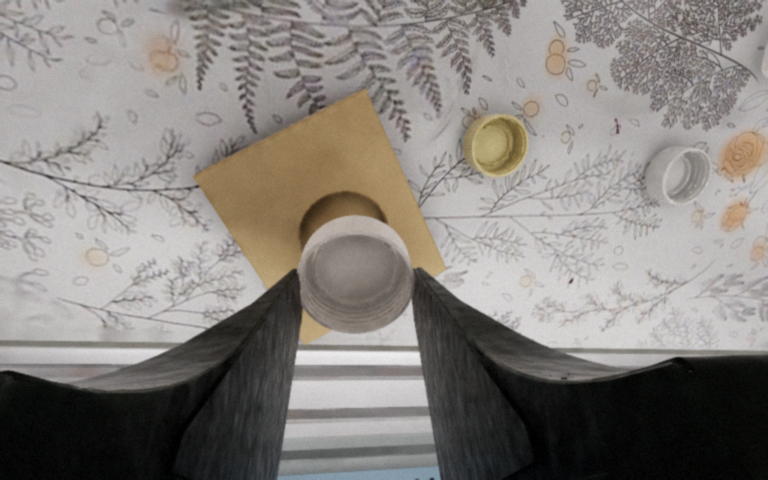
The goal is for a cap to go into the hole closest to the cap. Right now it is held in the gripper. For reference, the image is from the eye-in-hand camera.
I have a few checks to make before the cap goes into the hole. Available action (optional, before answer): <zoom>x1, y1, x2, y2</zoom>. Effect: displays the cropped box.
<zoom>300, 150, 480, 330</zoom>
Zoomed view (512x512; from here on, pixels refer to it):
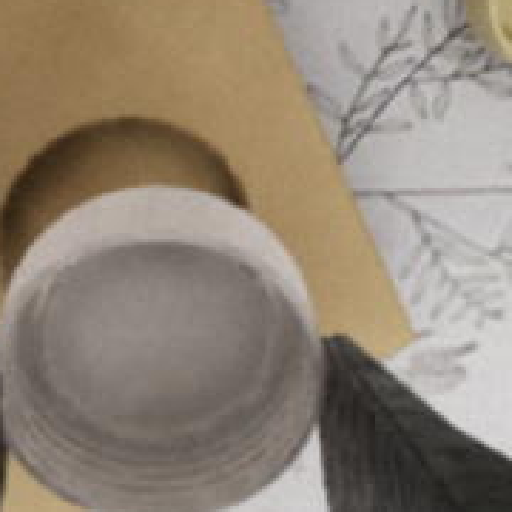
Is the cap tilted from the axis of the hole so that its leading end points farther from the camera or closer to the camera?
closer
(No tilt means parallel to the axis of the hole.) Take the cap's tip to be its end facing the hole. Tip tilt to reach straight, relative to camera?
4° away from the camera.
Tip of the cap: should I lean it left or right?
Left.
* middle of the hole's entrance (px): (128, 246)
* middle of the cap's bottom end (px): (158, 321)
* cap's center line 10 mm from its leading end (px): (158, 359)
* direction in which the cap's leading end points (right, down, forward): [-0.07, -0.41, 0.91]
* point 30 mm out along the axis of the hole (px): (154, 310)
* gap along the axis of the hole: 32.7 mm
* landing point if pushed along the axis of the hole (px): (129, 249)
